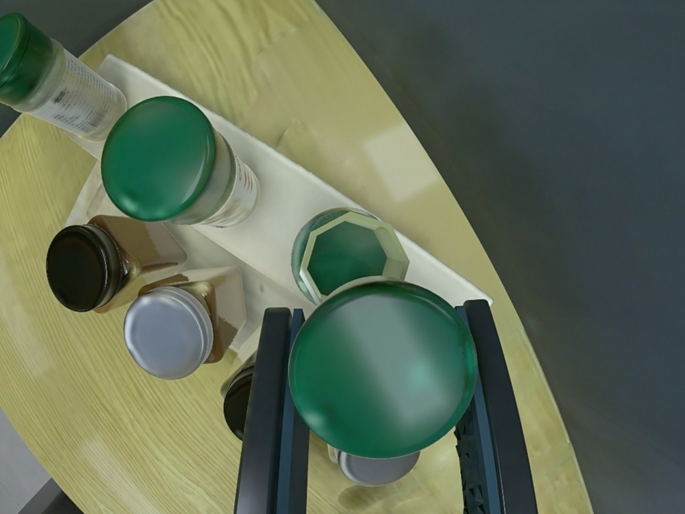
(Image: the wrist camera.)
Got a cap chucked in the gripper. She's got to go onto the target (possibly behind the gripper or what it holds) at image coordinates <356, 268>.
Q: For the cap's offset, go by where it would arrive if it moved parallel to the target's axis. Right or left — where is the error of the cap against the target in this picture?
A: Right

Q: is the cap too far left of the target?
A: no

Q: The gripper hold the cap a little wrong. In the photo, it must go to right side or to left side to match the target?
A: Left side

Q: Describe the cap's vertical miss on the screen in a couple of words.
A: Too far down

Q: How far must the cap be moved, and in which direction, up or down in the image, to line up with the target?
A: 18 mm up

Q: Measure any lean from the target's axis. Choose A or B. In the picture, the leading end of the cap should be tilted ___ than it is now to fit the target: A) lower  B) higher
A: B

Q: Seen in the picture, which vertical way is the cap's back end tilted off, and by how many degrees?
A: Up, 3.3°

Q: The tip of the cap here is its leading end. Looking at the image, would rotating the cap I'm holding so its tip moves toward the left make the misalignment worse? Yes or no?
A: No

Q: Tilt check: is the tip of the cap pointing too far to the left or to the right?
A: right

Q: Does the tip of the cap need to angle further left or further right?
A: Further left
